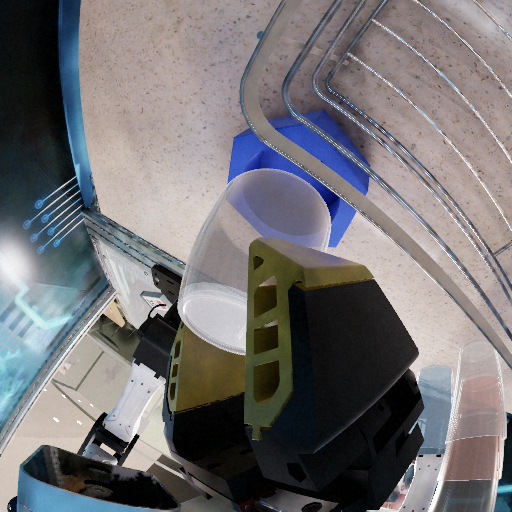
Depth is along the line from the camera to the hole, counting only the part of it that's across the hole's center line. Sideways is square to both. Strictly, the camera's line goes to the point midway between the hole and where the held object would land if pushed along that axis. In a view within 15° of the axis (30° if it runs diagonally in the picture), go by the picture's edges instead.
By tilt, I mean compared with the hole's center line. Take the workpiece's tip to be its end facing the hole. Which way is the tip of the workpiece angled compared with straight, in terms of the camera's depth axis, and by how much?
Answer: Away from the camera, 5°
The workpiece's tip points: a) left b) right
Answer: a
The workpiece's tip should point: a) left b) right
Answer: b
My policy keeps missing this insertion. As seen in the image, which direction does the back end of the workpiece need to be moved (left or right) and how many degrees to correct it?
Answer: Left, 6 degrees
